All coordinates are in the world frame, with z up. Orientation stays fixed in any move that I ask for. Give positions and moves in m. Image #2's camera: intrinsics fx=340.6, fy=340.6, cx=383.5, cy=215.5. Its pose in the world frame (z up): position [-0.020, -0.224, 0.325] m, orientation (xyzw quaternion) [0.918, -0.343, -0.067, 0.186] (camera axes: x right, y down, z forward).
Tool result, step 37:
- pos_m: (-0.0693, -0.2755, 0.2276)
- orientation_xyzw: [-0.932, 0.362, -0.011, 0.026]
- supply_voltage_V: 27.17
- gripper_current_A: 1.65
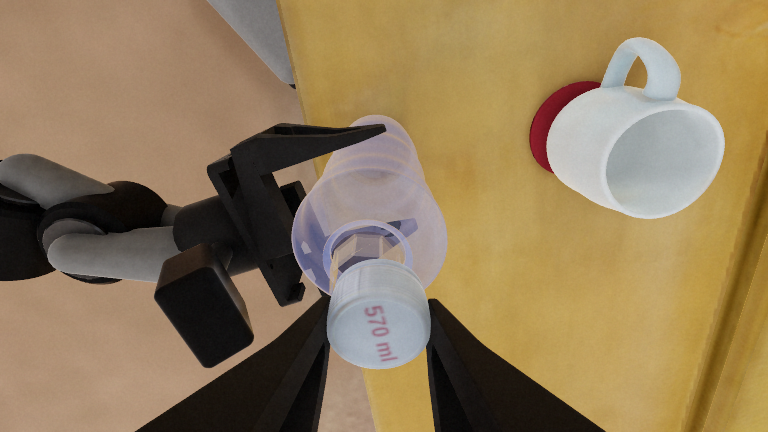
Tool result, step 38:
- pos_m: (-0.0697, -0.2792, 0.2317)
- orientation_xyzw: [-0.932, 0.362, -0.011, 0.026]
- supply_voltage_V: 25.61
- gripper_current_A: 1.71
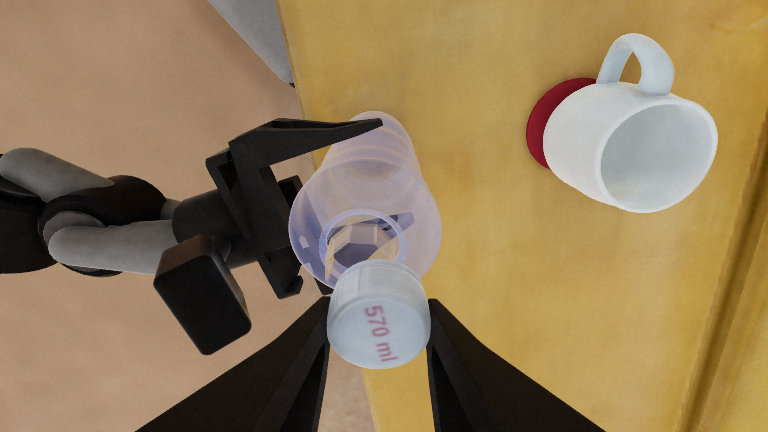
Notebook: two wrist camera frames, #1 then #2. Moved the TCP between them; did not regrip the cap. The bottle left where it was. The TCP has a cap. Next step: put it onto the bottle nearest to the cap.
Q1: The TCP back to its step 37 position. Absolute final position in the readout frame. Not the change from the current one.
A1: (-0.0693, -0.2755, 0.2276)

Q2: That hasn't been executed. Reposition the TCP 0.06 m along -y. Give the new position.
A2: (-0.0697, -0.3392, 0.2317)
